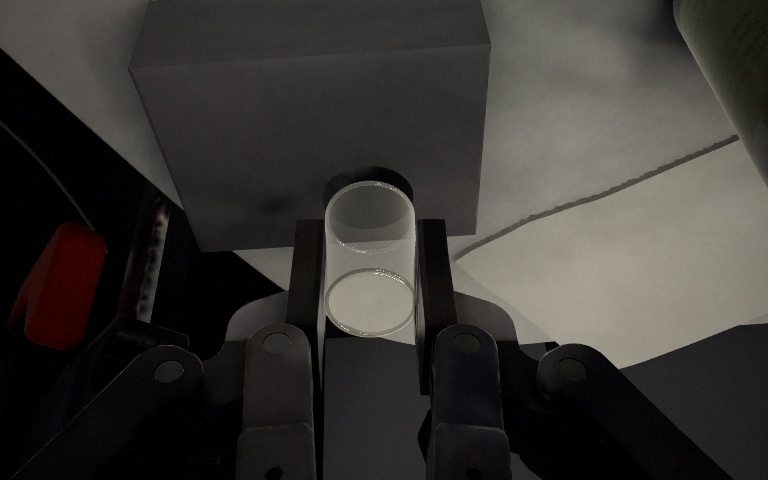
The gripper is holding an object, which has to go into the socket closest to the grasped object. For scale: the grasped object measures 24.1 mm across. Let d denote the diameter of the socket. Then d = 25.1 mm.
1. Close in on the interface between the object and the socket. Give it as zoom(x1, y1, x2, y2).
zoom(240, 100, 510, 370)
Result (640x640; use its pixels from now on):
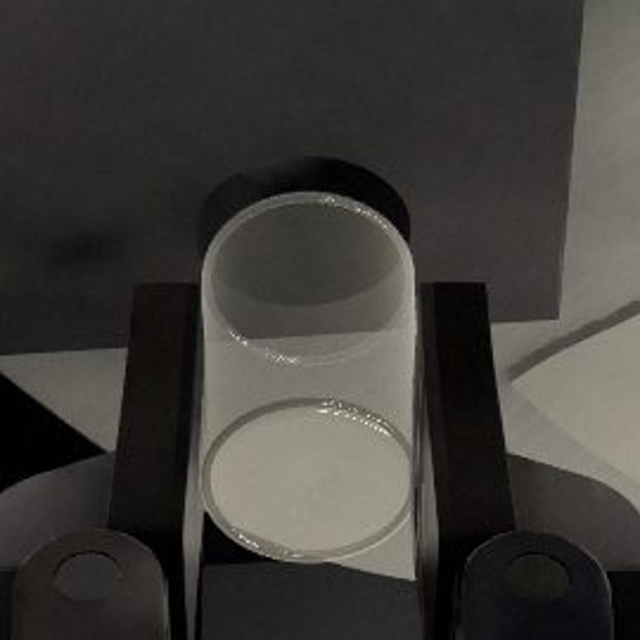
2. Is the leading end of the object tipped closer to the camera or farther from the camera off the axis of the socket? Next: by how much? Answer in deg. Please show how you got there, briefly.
If it were straight, the object would be seen about 48° from end-on
It's seen about 37° from end-on
Its rear end leans 48 - 37 = 11° closer to the camera, so its leading end points farther from the camera
Answer: 11° farther
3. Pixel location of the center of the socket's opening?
[303, 234]
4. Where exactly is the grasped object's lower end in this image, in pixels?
[308, 279]
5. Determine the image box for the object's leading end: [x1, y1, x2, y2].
[202, 191, 413, 361]
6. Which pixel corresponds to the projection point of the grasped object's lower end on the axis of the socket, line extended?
[304, 277]
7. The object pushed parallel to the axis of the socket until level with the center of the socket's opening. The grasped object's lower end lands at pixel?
[306, 236]
